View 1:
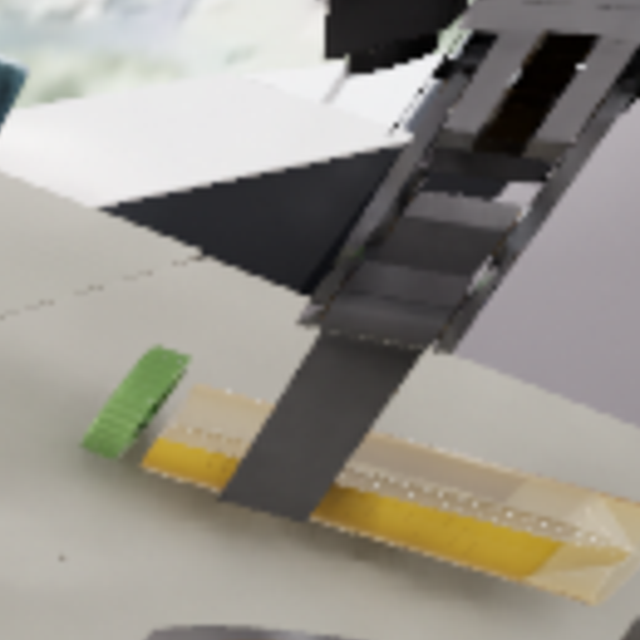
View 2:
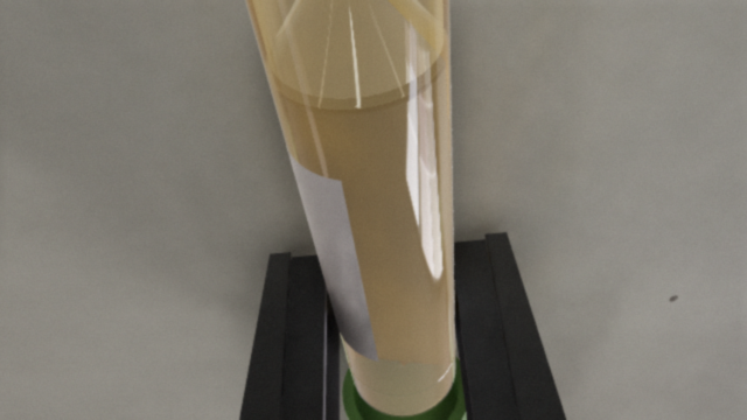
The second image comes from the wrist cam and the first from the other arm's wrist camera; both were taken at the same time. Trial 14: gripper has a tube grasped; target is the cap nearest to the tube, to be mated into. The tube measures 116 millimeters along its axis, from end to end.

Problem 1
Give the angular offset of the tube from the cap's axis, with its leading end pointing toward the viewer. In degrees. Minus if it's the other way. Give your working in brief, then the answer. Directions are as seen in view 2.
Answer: If it were straight, the tube would be seen about 31° from end-on
It's seen about 27° from end-on
Its tail end leans 31 - 27 = 4° toward the viewer, so its leading end points away from the viewer
Final answer: -4
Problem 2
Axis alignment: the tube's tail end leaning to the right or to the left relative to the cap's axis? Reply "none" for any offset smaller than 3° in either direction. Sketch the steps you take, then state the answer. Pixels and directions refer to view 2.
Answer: Leading end at [403, 367]
50 mm back along its center line: [386, 253]
If it were straight, that would be at [390, 239]
The difference has a component of 5.4 px to the left
At about 4.84 px/mm, that's 5.4 / 4.84 = 1.1 mm
Its tail end leans asin(1.1 / 50) = 1° that way, so its leading end points to the right
Final answer: none
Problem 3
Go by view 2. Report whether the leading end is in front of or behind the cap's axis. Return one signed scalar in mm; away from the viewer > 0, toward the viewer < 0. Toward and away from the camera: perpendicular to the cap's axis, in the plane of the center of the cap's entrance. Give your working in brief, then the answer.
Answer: View 2: leading end at [403, 367], cap at [405, 387]
View 1: leading end at [167, 425], cap at [154, 410]
Let g be the gap along the axis, d the offset away from view 2's camera, and s the offset to the right in view 2
s ≈ 0.1 mm
In view 2 it looks 5.3 mm out along the axis: 0.49 g + 0.87 d = 5.3
In view 1 it looks 5.9 mm out along the axis: 1.0 g + 0.03 d - 0.06 s = 5.9
Solving: g = 5.8 mm, d = 2.8 mm
Final answer: 2.8
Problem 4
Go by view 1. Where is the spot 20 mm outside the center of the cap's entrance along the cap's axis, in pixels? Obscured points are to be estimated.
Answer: [221, 435]
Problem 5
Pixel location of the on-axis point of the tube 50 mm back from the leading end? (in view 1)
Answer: [352, 477]
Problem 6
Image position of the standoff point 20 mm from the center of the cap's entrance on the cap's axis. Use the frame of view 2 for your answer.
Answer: [401, 346]
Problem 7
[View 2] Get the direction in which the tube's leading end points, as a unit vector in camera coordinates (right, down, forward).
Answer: [0.11, 0.65, 0.75]
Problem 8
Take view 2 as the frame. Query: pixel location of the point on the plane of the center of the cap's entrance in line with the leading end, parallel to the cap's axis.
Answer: [404, 378]
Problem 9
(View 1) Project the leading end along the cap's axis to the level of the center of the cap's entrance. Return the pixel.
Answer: [148, 418]
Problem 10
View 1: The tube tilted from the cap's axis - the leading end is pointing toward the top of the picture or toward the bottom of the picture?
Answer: Down
